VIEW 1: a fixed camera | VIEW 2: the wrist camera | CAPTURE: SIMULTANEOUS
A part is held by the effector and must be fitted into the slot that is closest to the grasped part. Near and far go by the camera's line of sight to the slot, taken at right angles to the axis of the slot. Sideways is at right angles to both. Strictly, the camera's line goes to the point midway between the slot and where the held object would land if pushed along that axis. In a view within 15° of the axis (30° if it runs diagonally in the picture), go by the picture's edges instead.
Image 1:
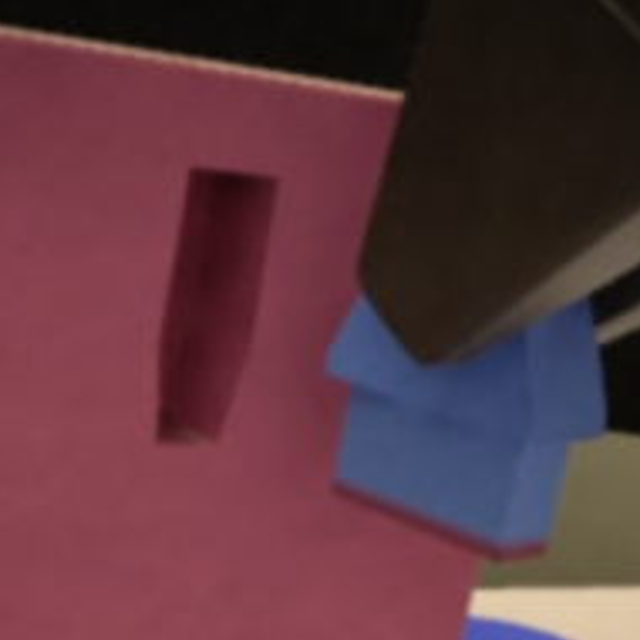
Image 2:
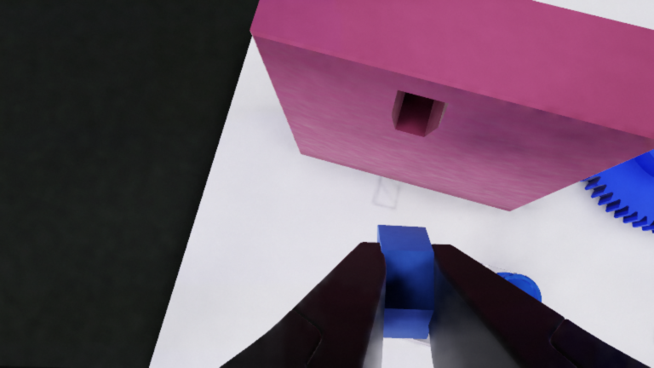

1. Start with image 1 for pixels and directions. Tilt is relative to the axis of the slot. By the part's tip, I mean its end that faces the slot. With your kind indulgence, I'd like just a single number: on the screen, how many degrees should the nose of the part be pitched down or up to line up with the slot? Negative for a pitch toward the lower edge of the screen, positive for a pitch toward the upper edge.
+6°
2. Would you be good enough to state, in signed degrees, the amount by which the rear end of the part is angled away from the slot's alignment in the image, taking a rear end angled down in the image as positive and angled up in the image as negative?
-6°
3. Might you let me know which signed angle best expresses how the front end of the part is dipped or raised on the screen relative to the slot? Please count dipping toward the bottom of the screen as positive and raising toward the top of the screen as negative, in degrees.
+6°
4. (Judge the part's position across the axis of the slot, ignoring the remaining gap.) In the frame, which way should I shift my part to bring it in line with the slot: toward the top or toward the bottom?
bottom
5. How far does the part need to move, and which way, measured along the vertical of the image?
3.8 mm toward the bottom
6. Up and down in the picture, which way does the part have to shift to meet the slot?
Down
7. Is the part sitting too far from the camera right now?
Yes
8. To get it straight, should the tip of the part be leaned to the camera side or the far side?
Lean it 14° to the far side.
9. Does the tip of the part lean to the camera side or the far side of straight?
It leans to the camera side, by 14°.
